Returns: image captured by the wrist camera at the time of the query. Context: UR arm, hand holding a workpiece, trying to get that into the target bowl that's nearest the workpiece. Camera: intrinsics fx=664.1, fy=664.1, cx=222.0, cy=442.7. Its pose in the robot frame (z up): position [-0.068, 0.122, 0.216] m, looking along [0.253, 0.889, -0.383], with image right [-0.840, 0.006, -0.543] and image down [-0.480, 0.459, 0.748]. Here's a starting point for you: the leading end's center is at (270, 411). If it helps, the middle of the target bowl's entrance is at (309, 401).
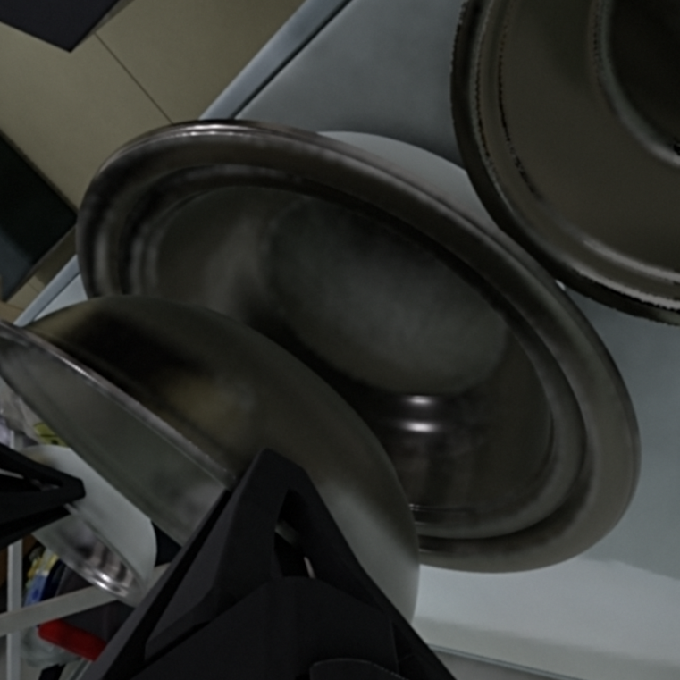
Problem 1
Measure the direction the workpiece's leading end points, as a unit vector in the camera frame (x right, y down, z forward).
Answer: [0.62, -0.75, 0.24]

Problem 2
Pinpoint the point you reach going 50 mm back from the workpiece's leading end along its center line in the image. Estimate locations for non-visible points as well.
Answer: (195, 503)

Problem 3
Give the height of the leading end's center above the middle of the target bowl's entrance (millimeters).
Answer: 16.9 mm

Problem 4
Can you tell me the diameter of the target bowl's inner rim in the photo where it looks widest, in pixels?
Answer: 562 px

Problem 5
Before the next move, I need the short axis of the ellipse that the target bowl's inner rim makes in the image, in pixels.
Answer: 302 px

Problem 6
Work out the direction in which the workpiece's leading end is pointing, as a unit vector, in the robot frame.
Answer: [-0.10, -0.13, -0.99]

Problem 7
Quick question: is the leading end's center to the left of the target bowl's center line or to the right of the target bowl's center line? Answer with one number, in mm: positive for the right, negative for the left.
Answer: -11.2

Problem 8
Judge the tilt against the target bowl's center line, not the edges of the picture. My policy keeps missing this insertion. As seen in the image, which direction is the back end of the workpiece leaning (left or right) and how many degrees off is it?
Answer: Left, 4.0 degrees

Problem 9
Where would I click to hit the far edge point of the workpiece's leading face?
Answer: (250, 446)

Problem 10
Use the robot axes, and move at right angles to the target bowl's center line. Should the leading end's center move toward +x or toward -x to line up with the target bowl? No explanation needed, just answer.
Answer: -x

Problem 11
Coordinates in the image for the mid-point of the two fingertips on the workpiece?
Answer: (270, 470)

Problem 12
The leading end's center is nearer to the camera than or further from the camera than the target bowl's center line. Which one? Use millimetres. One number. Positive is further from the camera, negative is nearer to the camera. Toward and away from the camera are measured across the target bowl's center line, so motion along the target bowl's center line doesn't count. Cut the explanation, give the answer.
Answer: -3.9

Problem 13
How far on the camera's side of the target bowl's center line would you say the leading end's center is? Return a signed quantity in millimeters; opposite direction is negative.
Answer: 3.9

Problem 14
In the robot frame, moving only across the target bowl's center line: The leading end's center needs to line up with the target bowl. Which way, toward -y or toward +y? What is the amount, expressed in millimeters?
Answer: +y, 6.2 mm

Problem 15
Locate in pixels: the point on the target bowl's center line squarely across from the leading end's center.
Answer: (289, 430)

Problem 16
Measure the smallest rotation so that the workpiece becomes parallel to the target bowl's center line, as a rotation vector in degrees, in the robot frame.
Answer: [7, -6, 0]

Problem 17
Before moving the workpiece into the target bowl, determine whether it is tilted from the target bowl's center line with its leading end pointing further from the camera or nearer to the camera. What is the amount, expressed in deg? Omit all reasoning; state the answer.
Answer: nearer, 8.4°

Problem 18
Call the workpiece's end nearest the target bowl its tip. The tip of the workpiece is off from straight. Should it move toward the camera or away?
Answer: away

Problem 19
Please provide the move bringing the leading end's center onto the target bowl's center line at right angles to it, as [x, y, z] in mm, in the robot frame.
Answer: [-10.0, 6.2, 0.0]

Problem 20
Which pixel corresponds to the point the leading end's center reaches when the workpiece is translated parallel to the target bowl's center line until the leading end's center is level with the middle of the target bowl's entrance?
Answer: (290, 383)
